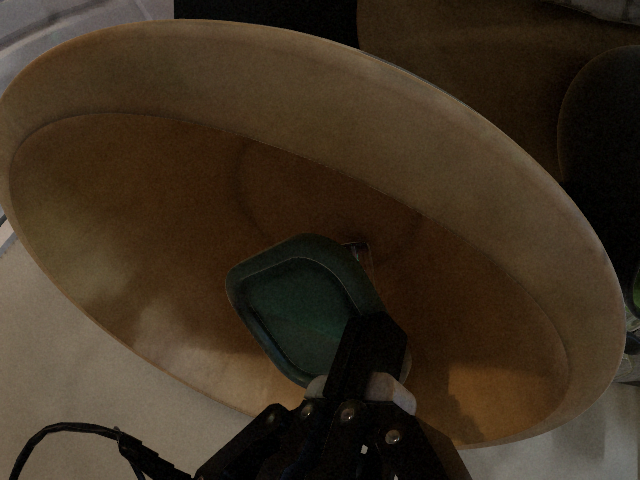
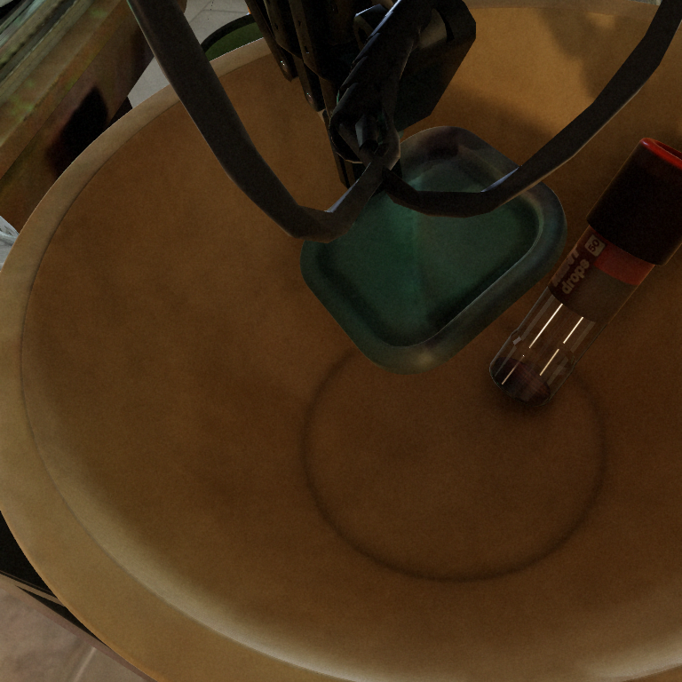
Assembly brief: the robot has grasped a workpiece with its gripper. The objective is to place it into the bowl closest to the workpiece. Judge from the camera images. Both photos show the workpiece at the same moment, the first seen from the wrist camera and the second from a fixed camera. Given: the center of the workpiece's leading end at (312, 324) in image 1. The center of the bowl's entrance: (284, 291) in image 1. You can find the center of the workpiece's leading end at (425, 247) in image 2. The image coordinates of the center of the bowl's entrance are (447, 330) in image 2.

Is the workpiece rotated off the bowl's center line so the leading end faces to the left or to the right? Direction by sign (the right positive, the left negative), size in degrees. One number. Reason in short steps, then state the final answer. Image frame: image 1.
Leading end at (312, 324)
10 mm back along its center line: (302, 336)
If it were straight, that would be at (306, 341)
The difference has a component of 6.0 px to the left
At about 2.0 px/mm, that's 6.0 / 2.0 = 3.0 mm
Its back end leans asin(3.0 / 10) = 17° that way, so its leading end points to the right
Final answer: 17
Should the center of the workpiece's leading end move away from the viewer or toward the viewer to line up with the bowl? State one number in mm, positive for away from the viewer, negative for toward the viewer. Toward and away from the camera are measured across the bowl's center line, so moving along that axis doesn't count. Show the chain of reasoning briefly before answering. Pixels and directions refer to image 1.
Image 1: leading end at (312, 324), bowl at (284, 291)
Image 2: leading end at (425, 247), bowl at (447, 330)
Let g be the gap along the axis, d the offset away from image 1's camera, and s the offset to the right in image 1
s ≈ 21.2 mm
In image 1 it looks 10.2 mm out along the axis: 0.88 g + 0.48 d - 0.03 s = 10.2
In image 2 it looks -7.4 mm across the axis (right is positive): 0.92 d + 0.39 s = -7.4
Solving: g = 21.6 mm, d = -17.0 mm
Final answer: 17.0
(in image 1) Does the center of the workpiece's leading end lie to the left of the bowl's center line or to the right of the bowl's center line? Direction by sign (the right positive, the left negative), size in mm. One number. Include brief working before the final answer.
Leading end at (312, 324), bowl at (284, 291)
Gap along the axis ≈ 21.5 mm
Pushed straight in, it lands at (324, 291)
Its miss has a component of 36.8 px to the right
Scale that way ≈ 1.74 px/mm
Offset = 36.8 / 1.74 = 21.1 mm
Final answer: 21.1
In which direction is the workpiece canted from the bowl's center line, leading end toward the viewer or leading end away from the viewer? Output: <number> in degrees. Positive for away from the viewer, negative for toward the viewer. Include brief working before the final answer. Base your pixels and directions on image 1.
Leading end at (312, 324)
10 mm back along its center line: (302, 336)
If it were straight, that would be at (306, 341)
The difference has a component of 1.5 px toward the viewer
At about 0.74 px/mm, that's 1.5 / 0.74 = 2.0 mm
Its back end leans asin(2.0 / 10) = 12° that way, so its leading end points away from the viewer
Final answer: 12
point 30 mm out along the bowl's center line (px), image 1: (265, 334)
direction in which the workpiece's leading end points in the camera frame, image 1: [0.50, -0.44, 0.75]
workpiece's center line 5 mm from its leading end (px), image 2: (420, 240)
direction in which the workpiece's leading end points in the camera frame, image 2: [0.45, 0.41, 0.79]
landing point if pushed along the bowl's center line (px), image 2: (427, 284)
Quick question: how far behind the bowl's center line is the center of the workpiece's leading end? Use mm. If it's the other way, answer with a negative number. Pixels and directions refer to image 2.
26.2
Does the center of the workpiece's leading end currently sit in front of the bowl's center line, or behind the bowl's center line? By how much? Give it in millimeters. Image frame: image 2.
behind, 26.2 mm
